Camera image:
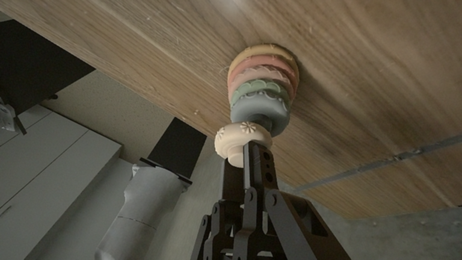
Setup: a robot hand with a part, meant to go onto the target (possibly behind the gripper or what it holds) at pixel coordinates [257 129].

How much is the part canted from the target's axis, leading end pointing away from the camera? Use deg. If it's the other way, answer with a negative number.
-6
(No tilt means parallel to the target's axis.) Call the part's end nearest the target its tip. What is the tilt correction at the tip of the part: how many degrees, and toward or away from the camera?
6° away from the camera
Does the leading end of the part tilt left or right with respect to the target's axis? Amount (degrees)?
Left, 9°
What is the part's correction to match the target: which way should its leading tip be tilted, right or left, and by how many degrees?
Right, 9 degrees
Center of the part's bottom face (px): (242, 136)
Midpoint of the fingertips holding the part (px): (244, 161)
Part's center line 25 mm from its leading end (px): (242, 159)
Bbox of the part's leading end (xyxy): [218, 120, 267, 149]
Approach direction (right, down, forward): [0.20, -0.70, 0.69]
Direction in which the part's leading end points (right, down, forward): [0.04, -0.78, 0.62]
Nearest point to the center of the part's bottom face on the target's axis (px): (256, 138)
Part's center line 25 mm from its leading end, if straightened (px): (238, 157)
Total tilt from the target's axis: 11°
